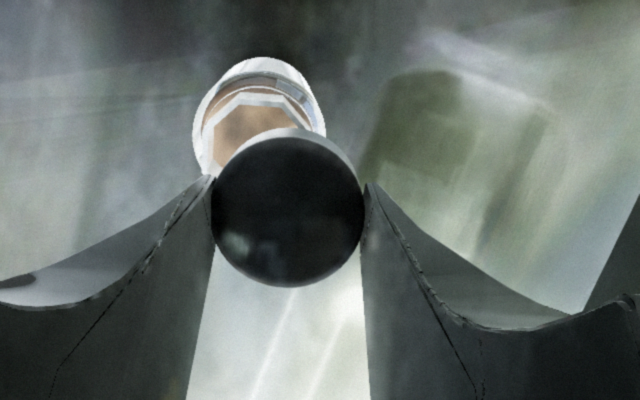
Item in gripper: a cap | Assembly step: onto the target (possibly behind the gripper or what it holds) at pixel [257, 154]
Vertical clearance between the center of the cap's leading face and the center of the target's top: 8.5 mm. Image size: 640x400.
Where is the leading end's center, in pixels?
[289, 198]
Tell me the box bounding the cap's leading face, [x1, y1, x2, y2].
[219, 127, 360, 264]
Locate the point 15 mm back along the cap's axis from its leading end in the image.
[287, 212]
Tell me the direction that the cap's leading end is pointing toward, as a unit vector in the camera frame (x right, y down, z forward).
[-0.01, -0.22, 0.97]
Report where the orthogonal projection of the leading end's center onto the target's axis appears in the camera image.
[256, 161]
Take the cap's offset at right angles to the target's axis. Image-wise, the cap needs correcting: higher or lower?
Higher
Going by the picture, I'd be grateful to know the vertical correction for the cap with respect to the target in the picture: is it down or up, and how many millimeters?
Up, 10 mm
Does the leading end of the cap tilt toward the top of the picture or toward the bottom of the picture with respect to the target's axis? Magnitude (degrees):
Down, 4°
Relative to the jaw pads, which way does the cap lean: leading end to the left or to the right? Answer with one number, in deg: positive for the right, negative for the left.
0
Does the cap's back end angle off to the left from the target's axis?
Yes
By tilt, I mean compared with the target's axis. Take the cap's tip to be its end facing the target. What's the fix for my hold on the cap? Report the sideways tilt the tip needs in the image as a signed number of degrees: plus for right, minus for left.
-4°
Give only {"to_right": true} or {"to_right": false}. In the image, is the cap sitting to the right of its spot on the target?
{"to_right": true}
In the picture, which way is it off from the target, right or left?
right
